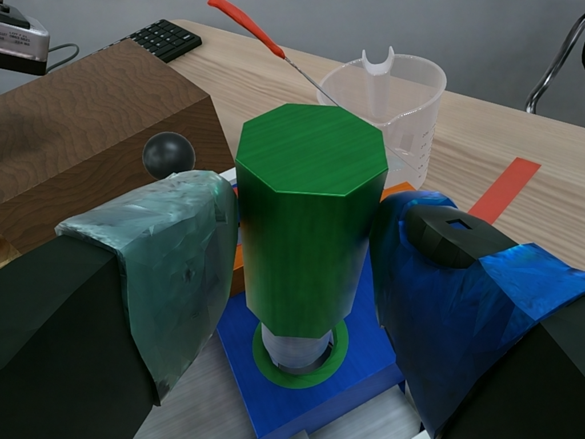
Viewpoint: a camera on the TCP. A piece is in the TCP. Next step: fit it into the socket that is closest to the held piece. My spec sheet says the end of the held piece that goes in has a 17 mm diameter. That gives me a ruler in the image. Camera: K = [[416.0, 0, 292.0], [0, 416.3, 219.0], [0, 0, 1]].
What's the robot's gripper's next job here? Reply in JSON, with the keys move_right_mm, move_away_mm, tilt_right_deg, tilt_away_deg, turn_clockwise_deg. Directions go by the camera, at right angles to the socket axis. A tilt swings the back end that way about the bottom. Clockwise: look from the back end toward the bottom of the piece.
{"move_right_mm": 1.4, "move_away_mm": 3.4, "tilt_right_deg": -12, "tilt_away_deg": 4, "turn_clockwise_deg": 0}
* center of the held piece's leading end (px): [294, 341]
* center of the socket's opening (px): [299, 339]
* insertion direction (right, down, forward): [0.18, 0.67, 0.72]
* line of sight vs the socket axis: 28.6°
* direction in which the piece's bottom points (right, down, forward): [-0.04, 0.68, 0.73]
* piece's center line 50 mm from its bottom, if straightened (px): [244, 209]
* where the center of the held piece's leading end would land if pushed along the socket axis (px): [298, 352]
